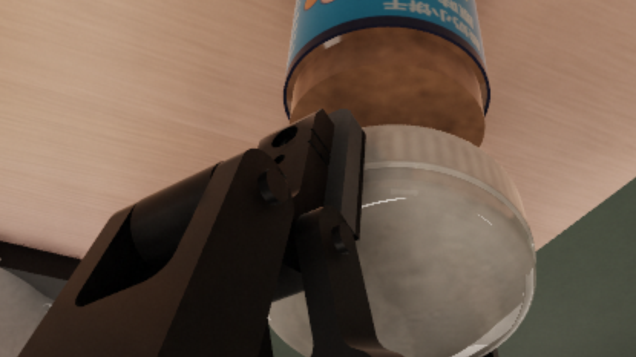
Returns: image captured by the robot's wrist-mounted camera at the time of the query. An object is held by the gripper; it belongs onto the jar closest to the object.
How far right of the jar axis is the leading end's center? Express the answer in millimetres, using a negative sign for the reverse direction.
+1.2
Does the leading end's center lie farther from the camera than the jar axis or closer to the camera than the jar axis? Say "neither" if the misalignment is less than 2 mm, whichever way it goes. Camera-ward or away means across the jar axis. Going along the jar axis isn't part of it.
closer
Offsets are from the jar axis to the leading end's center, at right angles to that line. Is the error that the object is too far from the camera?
No
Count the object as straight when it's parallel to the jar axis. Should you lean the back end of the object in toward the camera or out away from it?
away
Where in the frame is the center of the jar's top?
(386, 136)
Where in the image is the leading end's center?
(392, 232)
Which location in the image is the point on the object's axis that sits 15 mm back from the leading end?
(393, 273)
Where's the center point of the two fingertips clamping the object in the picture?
(394, 236)
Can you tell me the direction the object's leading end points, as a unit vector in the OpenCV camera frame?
[0.02, -0.59, 0.81]
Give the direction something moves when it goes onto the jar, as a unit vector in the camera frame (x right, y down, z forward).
[0.01, -0.79, 0.61]
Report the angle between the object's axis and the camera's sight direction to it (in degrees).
44
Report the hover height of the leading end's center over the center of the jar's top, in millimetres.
37.6
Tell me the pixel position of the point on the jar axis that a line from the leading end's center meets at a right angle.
(387, 240)
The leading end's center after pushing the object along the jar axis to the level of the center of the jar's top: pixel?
(390, 126)
